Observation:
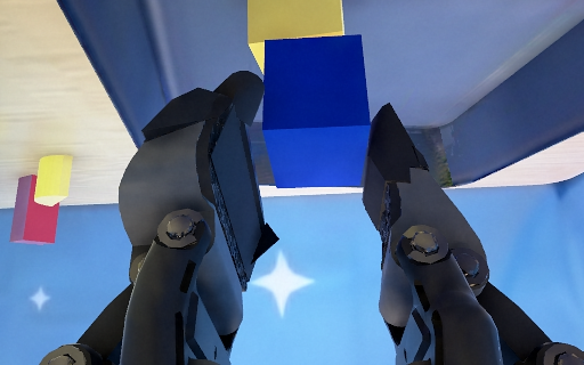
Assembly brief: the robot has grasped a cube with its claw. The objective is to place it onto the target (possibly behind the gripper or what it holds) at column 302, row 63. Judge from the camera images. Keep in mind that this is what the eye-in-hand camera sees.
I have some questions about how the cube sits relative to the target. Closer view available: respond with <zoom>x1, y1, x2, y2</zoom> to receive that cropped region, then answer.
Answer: <zoom>180, 0, 440, 260</zoom>
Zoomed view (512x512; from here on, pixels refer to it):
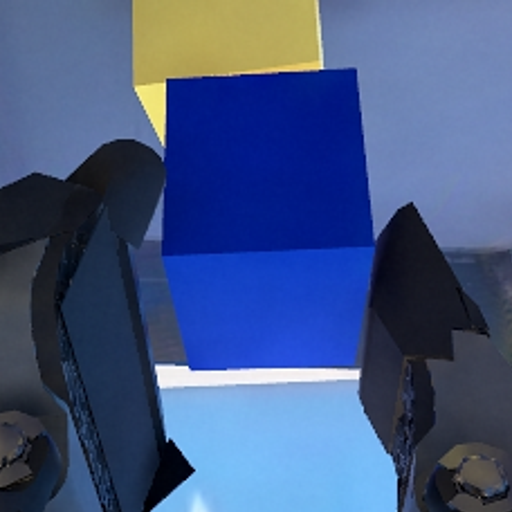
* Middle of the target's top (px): [240, 125]
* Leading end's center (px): [263, 154]
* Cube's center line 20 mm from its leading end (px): [267, 259]
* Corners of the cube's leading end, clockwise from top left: [166, 78], [356, 67], [341, 214], [191, 221]
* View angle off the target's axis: 59 degrees
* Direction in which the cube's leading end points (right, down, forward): [-0.01, -0.90, 0.43]
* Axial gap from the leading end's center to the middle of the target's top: 4.2 mm
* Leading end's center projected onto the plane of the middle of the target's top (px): [262, 130]
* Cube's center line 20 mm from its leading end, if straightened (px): [269, 269]
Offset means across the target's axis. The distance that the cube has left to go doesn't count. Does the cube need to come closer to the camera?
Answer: Yes.
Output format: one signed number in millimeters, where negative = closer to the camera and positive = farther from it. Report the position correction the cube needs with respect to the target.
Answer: -1.9
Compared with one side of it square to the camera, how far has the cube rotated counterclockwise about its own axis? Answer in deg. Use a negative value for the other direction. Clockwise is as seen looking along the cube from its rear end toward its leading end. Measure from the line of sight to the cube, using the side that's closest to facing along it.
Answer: 0
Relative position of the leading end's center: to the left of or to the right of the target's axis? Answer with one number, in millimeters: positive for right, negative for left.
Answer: 3.5
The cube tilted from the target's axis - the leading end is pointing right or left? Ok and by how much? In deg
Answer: Right, 1 degree
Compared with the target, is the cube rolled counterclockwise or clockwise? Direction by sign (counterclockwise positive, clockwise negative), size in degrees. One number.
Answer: -7
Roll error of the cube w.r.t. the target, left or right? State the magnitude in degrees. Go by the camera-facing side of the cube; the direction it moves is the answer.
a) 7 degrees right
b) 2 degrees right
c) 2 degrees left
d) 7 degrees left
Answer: a
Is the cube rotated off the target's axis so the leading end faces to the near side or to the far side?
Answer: Far side
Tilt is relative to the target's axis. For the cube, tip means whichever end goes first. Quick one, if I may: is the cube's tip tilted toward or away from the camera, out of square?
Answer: Away
